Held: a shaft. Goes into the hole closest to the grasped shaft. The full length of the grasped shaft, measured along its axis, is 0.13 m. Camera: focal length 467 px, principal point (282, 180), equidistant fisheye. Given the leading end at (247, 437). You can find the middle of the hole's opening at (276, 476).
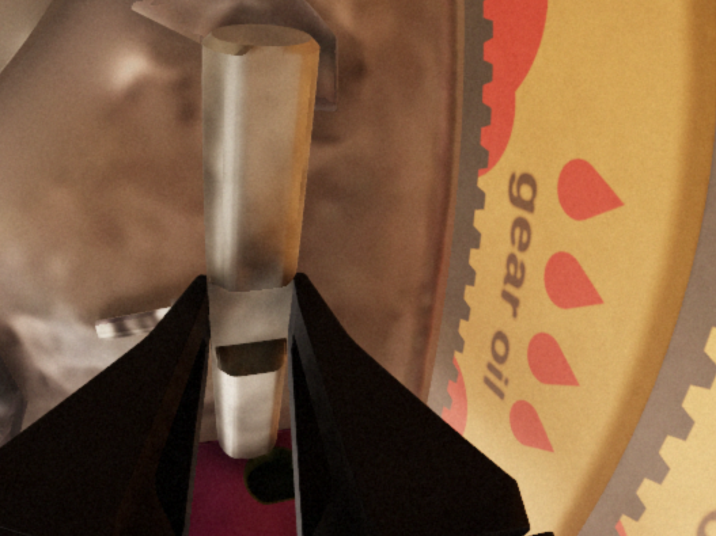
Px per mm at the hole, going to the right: 3.0
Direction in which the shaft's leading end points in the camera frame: [-0.07, 0.86, 0.51]
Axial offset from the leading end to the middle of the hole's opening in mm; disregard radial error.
Hard to tell when looking along the axis: about 0 to 12 mm. A side view would help.
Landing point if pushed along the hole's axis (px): (246, 440)
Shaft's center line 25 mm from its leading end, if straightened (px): (247, 414)
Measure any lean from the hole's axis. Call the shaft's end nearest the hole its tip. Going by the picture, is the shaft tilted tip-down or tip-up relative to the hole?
tip-down
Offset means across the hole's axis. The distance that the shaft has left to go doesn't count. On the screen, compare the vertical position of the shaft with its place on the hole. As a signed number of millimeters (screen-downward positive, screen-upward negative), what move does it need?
+13.1 mm
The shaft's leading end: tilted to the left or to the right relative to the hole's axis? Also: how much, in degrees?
Right, 0.3 degrees
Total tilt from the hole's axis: 11.4 degrees
